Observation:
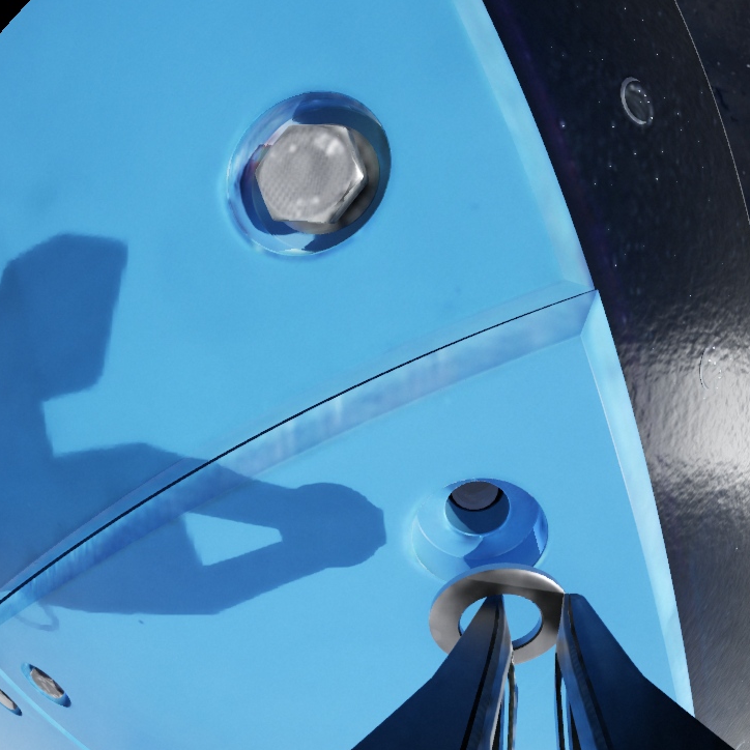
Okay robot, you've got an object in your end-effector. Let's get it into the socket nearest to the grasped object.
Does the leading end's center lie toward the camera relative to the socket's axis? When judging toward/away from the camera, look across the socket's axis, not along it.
yes
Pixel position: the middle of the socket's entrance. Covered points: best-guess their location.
(480, 538)
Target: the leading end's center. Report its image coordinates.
(499, 616)
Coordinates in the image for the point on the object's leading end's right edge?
(569, 606)
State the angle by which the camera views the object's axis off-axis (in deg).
45.8
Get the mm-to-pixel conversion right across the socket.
3.4
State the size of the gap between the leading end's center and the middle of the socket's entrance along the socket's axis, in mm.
40.9
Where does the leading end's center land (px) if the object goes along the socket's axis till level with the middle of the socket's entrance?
(486, 511)
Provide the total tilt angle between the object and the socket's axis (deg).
0.6
